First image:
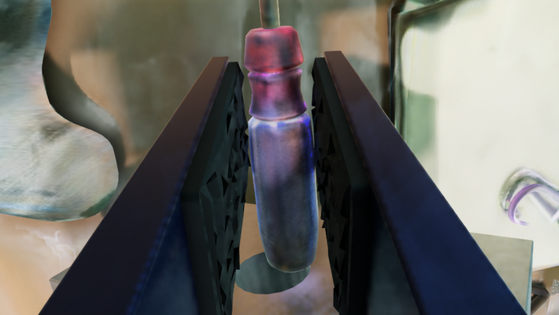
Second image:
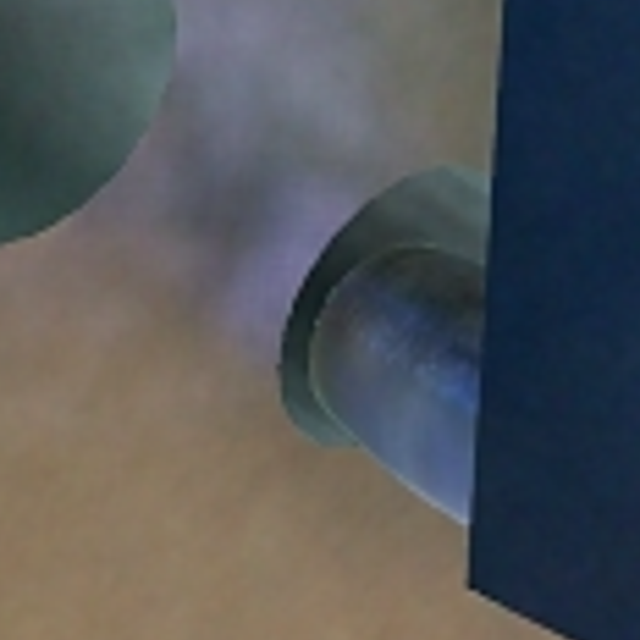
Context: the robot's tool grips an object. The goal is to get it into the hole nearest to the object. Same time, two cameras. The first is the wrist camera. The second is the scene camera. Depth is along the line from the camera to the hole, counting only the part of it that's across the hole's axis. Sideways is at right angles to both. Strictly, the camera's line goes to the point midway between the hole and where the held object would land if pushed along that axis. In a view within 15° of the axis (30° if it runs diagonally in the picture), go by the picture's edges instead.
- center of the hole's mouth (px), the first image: [272, 270]
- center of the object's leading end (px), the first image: [291, 260]
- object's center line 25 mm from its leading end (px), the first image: [283, 170]
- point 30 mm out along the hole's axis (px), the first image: [253, 162]
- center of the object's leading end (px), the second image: [374, 324]
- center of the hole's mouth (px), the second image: [400, 308]
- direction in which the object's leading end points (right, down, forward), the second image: [-0.72, -0.39, 0.57]
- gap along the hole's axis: 3.1 mm
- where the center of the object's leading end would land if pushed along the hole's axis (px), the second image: [341, 302]
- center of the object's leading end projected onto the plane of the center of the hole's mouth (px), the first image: [293, 270]
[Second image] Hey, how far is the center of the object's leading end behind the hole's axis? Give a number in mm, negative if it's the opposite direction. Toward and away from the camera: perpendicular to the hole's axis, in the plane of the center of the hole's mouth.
-5.5
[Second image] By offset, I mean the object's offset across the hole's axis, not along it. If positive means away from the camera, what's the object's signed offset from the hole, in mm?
-5.5 mm
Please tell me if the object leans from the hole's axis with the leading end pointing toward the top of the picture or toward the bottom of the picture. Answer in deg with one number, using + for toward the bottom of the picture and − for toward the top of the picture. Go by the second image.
2
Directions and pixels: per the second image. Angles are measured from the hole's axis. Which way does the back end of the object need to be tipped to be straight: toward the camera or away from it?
The back end needs to be tipped away from the camera.
